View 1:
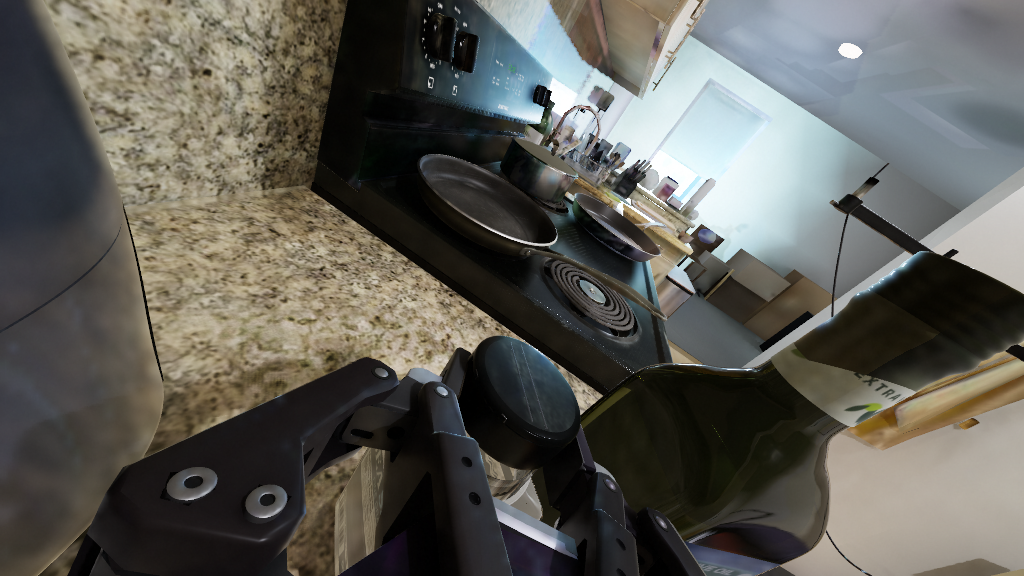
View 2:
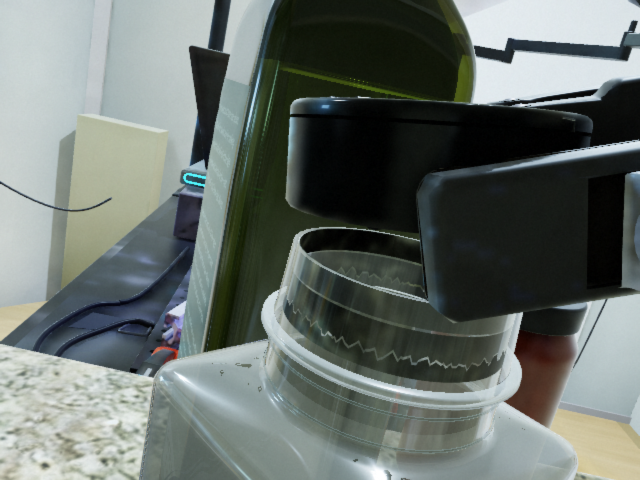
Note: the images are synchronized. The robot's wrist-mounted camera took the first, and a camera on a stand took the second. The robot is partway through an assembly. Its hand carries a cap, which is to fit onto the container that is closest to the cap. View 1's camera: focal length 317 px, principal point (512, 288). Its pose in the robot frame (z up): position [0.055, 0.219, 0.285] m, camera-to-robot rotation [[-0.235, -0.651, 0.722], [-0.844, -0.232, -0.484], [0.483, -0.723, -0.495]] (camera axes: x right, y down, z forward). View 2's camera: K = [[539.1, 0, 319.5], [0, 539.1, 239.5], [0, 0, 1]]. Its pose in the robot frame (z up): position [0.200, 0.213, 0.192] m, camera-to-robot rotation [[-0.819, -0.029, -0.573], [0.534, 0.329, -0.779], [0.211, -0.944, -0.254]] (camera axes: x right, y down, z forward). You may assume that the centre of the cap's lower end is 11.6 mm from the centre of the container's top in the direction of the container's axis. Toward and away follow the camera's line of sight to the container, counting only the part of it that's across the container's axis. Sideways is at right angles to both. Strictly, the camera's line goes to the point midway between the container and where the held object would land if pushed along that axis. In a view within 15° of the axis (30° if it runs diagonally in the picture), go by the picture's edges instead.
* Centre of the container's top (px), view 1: (500, 426)
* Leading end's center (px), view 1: (506, 408)
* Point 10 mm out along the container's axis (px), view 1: (510, 415)
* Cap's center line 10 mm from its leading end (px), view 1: (518, 395)
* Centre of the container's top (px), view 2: (407, 260)
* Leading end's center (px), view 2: (424, 209)
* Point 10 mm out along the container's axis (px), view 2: (420, 214)
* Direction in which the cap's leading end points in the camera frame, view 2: [-0.07, 0.98, 0.20]
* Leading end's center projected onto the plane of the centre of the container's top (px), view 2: (409, 264)
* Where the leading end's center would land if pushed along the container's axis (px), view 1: (494, 422)
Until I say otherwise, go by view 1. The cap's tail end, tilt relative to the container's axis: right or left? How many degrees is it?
1 deg right
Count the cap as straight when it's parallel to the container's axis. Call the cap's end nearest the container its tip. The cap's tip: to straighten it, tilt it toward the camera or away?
Away, by 9°.
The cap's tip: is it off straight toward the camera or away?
Toward, by 9°.
